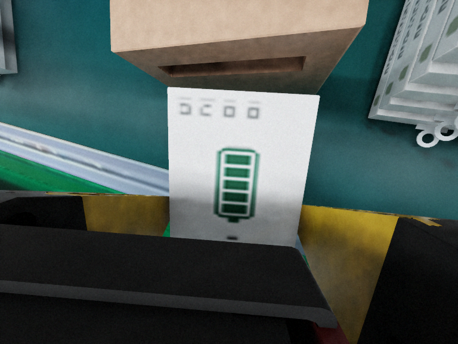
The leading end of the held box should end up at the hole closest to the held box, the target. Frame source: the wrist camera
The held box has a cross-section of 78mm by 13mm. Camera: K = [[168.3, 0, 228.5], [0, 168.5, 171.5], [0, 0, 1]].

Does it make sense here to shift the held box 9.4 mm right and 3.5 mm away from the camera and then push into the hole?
Not yet. That move goes the wrong way. Tilt the held box's back end 5.1° towards the camera, pivoting on its leading end. Twist it 13.3° counterclockwise, as seen from its back end. Move the held box 9.4 mm left and 3.5 mm away from the camera. Then slide it straight in.
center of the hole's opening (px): (226, 68)
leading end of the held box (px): (242, 93)
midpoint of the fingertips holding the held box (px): (233, 212)
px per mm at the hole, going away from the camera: 0.9
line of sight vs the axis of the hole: 66.0°
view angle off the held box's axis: 77.5°
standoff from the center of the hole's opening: 13.8 mm
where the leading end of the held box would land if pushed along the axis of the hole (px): (244, 66)
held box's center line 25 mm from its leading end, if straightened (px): (239, 140)
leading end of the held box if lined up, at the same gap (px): (225, 94)
